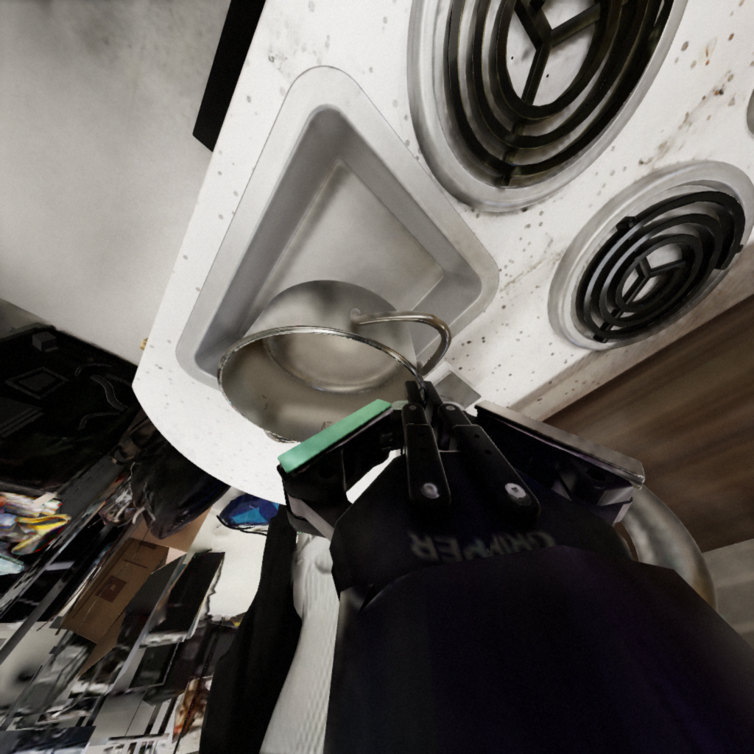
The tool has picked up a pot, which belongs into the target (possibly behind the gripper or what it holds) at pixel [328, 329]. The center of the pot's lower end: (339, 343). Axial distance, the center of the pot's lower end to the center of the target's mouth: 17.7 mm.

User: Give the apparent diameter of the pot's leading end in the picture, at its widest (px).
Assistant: 131 px

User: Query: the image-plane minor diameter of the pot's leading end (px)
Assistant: 97 px

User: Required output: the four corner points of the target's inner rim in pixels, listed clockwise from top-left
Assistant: (324, 90), (489, 288), (330, 436), (188, 365)

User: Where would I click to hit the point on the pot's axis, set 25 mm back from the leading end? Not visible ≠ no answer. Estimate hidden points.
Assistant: (335, 366)

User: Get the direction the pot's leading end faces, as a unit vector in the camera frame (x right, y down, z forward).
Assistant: [0.02, -0.77, 0.64]

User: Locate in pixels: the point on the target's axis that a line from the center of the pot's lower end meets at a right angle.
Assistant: (325, 337)

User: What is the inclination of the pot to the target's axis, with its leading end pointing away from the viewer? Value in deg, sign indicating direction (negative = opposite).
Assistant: -16

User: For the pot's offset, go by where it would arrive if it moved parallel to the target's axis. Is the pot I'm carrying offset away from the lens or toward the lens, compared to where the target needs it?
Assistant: It's offset away from the lens.

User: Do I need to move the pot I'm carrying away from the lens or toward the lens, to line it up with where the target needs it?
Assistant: I need to move it toward the lens.
